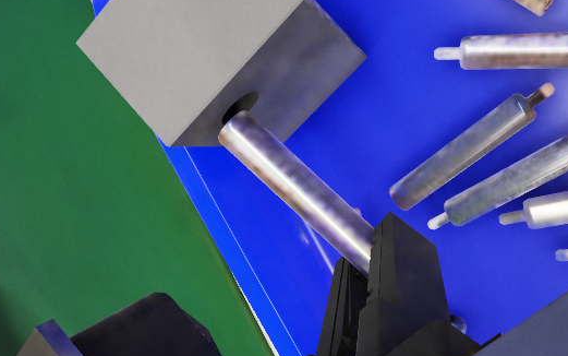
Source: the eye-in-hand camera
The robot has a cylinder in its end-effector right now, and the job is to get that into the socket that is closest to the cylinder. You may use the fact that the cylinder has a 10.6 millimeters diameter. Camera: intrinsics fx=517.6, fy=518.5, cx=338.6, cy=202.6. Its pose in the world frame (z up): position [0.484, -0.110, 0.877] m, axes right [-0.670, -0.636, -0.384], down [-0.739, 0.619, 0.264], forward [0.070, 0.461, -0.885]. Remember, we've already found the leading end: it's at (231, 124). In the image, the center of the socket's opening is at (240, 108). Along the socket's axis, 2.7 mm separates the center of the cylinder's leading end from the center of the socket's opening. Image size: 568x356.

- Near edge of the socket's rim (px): (235, 101)
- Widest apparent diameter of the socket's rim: 48 px
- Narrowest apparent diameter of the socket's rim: 16 px
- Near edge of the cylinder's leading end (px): (228, 121)
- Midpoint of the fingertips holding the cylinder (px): (384, 255)
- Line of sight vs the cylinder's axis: 77°
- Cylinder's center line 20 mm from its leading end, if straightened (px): (282, 181)
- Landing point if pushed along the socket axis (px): (224, 117)
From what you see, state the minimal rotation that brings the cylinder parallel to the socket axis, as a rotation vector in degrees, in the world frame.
[0, 7, -2]
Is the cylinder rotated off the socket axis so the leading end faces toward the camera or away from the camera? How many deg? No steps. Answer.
5° toward
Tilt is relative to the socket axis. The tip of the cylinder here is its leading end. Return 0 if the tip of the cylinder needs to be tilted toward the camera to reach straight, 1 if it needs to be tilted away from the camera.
1
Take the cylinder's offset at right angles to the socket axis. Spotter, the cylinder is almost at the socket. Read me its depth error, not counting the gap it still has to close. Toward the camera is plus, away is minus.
+3.1 mm
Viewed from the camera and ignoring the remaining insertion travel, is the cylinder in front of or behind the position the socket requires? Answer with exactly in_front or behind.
in_front
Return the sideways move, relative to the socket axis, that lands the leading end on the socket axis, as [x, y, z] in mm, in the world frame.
[0.0, -2.5, -5.0]
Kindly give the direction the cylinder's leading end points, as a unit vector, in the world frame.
[0.99, 0.04, 0.12]
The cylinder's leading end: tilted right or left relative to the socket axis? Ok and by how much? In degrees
5° left
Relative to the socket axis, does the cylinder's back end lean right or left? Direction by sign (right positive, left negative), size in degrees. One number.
5
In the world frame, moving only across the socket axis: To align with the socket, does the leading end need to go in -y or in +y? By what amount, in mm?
2.5 mm -y
